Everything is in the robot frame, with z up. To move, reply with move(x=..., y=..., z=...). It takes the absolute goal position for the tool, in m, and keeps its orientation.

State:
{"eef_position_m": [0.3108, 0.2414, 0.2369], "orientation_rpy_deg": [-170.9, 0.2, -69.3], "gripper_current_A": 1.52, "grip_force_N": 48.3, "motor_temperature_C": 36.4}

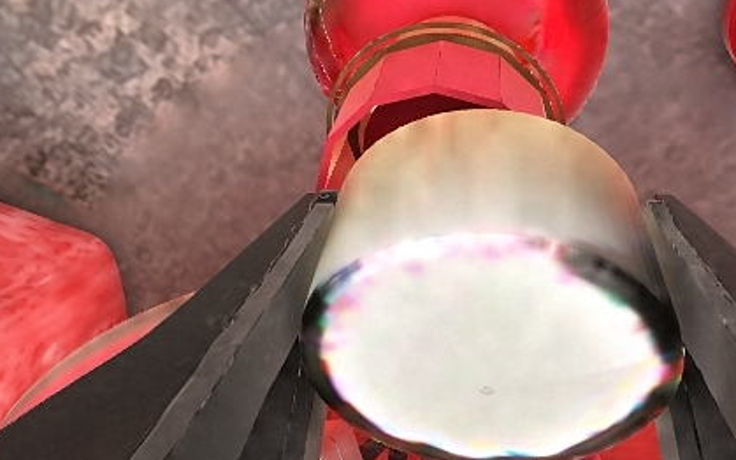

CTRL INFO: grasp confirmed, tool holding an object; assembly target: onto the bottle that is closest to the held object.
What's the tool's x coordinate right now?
0.3108

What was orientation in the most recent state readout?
[-170.9, 0.2, -69.3]

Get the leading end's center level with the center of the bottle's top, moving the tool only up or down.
move(x=0.3108, y=0.2414, z=0.2305)
